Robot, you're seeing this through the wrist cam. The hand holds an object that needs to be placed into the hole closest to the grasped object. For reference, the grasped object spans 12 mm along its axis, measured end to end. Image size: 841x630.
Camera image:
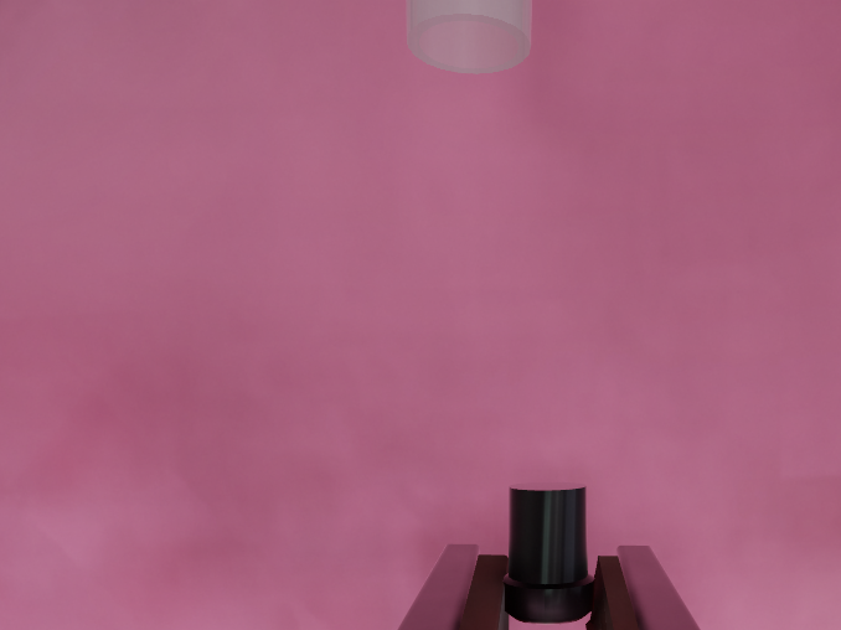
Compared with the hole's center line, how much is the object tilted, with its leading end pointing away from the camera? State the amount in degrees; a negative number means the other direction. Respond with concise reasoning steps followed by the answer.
If it were straight, the object would be seen about 95° from end-on
It's seen about 96° from end-on
Its tail end leans 96 - 95 = 1° further from the camera, so its leading end points nearer to the camera
Answer: -1

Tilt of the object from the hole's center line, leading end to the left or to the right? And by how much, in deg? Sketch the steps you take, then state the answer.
Leading end at (547, 486)
10 mm back along its center line: (548, 593)
If it were straight, that would be at (544, 594)
The difference has a component of 3.7 px to the right
At about 10.75 px/mm, that's 3.7 / 10.75 = 0.3 mm
Its tail end leans asin(0.3 / 10) = 2° that way, so its leading end points to the left
Answer: left, 2°

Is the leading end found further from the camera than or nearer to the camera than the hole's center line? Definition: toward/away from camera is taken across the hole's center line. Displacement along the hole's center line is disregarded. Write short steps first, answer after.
Leading end at (547, 486), hole at (468, 45)
Gap along the axis ≈ 33.9 mm
Pushed straight in, it lands at (558, 60)
Its miss has a component of 11.5 px further from the camera
Scale that way ≈ 6.03 px/mm
Offset = 11.5 / 6.03 = 1.9 mm
Answer: further
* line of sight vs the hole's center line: 67°
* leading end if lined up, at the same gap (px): (467, 486)
